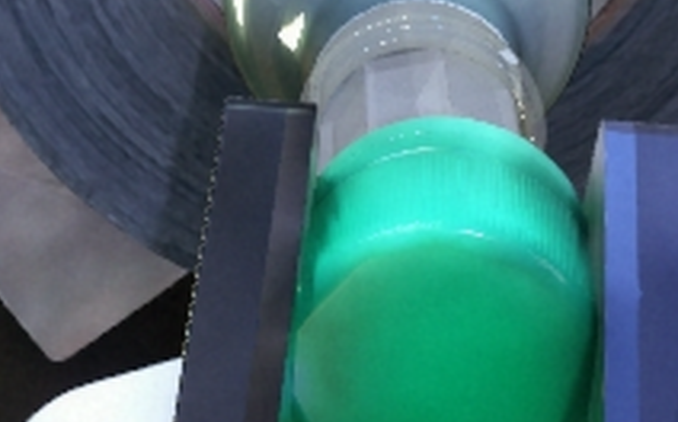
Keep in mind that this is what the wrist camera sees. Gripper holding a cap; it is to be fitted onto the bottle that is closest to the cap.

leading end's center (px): (442,249)
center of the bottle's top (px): (428,209)
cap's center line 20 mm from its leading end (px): (440,372)
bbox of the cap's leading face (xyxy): [296, 115, 591, 376]
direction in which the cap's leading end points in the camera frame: [0.12, -0.35, 0.93]
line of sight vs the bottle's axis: 24°
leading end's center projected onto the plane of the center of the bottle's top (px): (434,188)
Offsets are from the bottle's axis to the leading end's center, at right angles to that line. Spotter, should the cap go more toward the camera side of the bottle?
No
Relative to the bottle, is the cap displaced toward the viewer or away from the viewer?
Toward the viewer
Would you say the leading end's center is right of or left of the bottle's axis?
right
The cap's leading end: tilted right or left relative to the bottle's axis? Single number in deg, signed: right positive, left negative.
+4
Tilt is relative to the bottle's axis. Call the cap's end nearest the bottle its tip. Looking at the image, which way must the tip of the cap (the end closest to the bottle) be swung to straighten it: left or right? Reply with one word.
left
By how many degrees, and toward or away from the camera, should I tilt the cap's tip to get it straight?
3 degrees, away from the camera.
